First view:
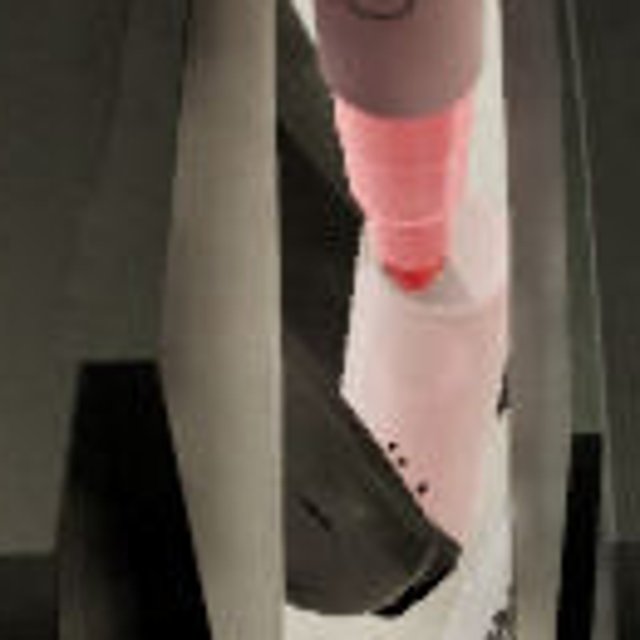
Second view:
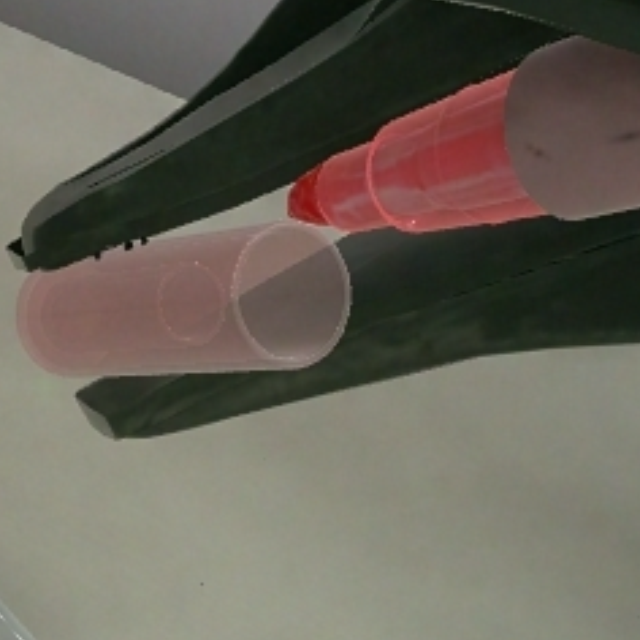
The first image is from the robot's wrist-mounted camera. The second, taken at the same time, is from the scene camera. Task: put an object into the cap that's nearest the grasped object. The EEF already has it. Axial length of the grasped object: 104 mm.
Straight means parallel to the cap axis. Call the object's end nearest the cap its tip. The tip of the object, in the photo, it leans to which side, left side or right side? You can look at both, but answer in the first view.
right
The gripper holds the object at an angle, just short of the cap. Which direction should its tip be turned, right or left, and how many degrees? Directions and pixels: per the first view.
Left, 6 degrees
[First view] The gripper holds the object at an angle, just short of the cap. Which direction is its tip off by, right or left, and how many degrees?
Right, 6 degrees
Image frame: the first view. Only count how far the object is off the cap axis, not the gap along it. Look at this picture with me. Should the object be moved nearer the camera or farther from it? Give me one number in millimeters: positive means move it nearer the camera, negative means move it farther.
-7.5 mm
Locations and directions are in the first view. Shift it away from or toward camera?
Away
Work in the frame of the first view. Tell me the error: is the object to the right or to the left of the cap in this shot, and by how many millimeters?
To the left, 1.8 millimeters
